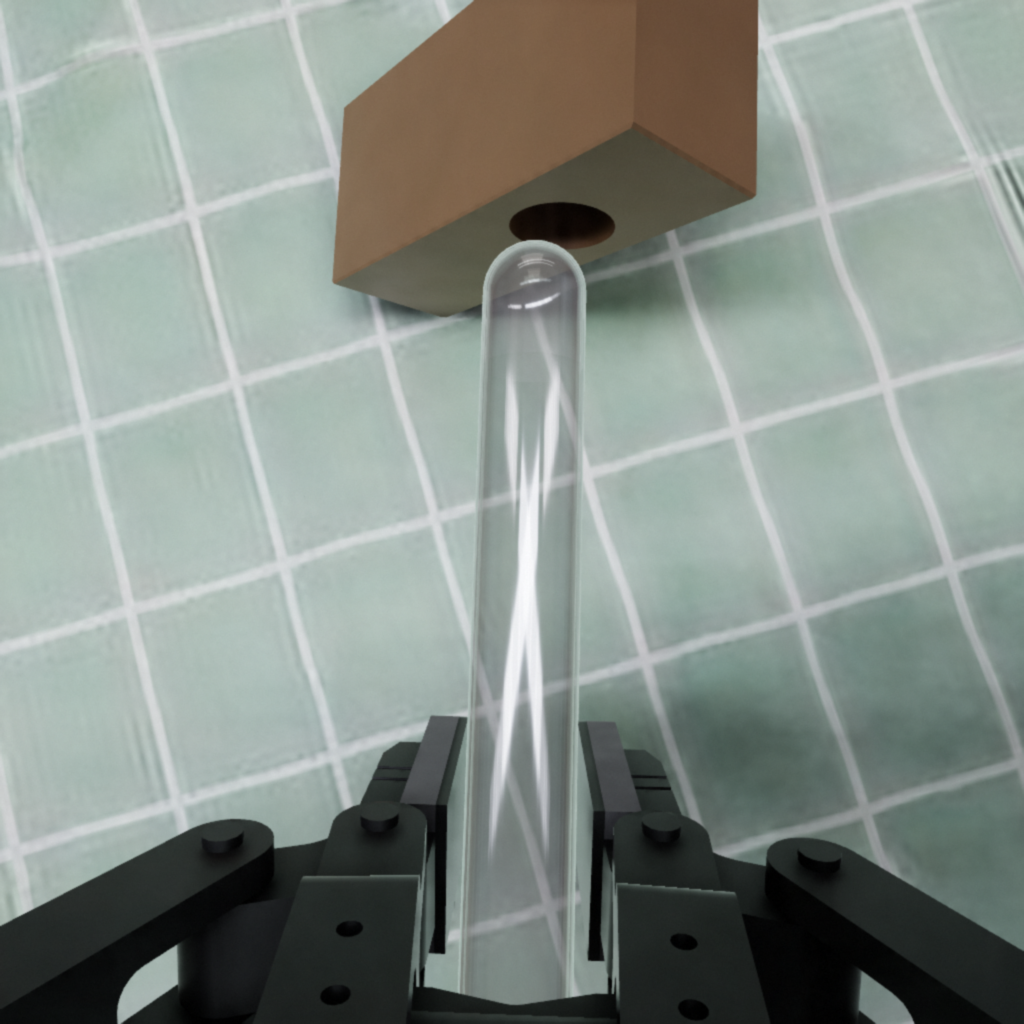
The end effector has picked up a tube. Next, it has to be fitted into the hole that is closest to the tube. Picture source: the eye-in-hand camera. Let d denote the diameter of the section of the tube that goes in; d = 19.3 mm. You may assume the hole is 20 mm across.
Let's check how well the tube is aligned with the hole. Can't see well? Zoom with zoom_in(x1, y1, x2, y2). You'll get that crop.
zoom_in(340, 150, 810, 620)
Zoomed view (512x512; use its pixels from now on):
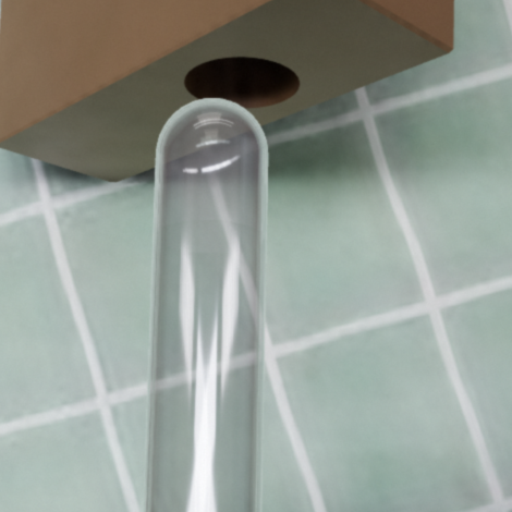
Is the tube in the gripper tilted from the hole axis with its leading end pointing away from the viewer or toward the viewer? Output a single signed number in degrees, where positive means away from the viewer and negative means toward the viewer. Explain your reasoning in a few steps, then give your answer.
If it were straight, the tube would be seen about 66° from end-on
It's seen about 65° from end-on
Its rear end leans 66 - 65 = 1° toward the viewer, so its leading end points away from the viewer
Final answer: 1
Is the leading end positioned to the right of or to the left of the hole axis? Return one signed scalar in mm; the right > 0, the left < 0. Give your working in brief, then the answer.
Leading end at (213, 103), hole at (241, 84)
Gap along the axis ≈ 3.8 mm
Pushed straight in, it lands at (214, 83)
Its miss has a component of 27.6 px to the left
Scale that way ≈ 5.75 px/mm
Offset = 27.6 / 5.75 = 4.8 mm
Final answer: -4.8
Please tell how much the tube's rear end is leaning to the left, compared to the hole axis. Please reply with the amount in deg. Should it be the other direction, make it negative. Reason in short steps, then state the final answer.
Leading end at (213, 103)
50 mm back along its center line: (205, 388)
If it were straight, that would be at (201, 389)
The difference has a component of 4.0 px to the right
At about 5.99 px/mm, that's 4.0 / 5.99 = 0.7 mm
Its rear end leans asin(0.7 / 50) = 1° that way, so its leading end points to the left
Final answer: -1
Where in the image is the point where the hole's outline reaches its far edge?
(240, 108)
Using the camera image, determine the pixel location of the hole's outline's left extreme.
(184, 82)
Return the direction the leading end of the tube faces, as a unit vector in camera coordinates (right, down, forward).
[0.03, -0.99, 0.14]
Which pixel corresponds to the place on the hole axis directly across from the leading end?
(241, 104)
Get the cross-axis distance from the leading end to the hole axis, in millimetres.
4.8
